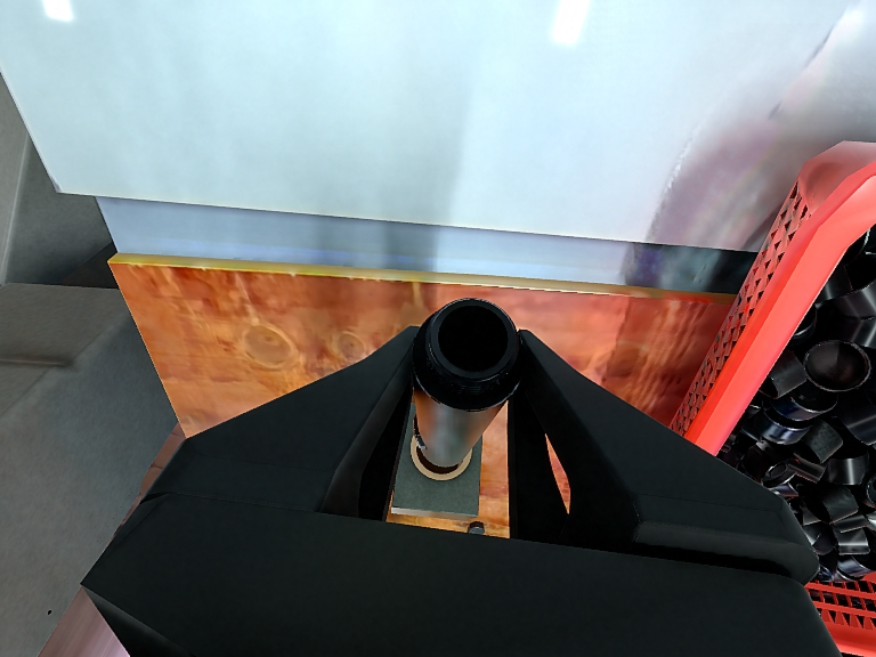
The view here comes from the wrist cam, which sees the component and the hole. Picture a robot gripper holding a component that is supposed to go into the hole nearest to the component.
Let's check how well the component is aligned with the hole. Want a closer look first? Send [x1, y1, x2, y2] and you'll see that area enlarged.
[340, 330, 510, 500]
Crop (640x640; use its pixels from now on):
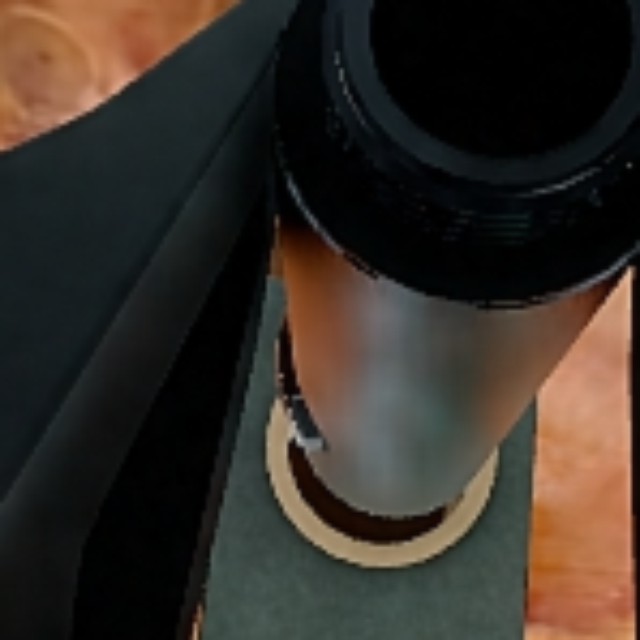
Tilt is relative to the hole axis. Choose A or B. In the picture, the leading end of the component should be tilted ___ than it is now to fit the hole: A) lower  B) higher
A
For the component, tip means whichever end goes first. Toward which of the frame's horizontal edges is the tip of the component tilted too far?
Toward the top edge
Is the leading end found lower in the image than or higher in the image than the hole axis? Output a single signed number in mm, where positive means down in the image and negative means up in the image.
0.0
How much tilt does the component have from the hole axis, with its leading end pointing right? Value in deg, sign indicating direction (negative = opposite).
+4
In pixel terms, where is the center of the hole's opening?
[382, 446]
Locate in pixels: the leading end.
[396, 417]
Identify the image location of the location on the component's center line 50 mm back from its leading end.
[413, 352]
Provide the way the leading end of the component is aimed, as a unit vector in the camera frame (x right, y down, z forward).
[-0.02, 0.36, 0.93]
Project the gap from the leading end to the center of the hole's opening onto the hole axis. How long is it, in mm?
Unclear from nearly end-on: probably 10 to 37 mm. A look from the side would help.
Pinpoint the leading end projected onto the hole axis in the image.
[397, 416]
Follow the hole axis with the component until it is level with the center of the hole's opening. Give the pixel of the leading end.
[381, 446]
